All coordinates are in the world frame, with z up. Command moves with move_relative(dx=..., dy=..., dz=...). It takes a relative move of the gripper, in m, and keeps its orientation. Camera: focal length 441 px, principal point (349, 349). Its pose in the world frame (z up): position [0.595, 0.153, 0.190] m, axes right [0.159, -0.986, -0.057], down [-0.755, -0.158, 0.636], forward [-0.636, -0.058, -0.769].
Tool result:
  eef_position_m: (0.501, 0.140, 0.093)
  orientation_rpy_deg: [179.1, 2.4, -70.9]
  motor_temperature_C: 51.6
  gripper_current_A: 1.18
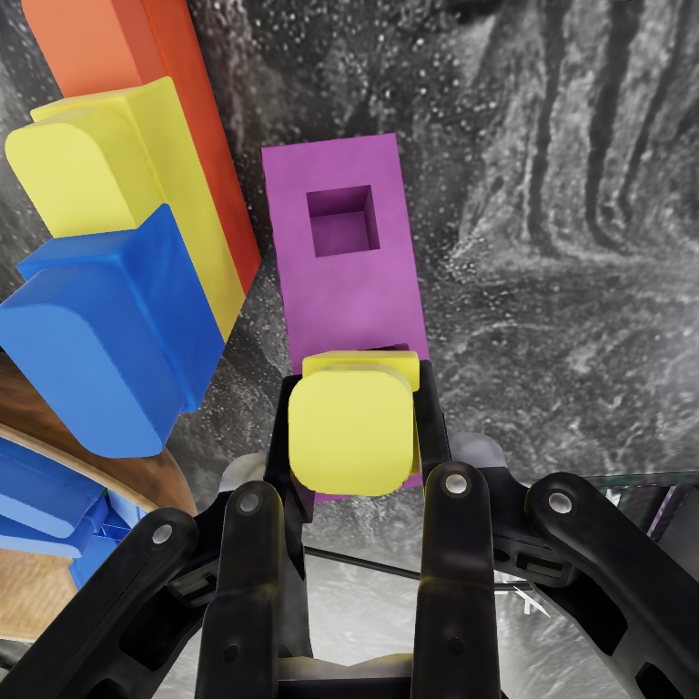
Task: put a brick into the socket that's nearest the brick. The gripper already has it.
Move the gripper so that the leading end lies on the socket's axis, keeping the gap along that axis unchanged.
move_relative(dx=0.000, dy=0.000, dz=0.000)
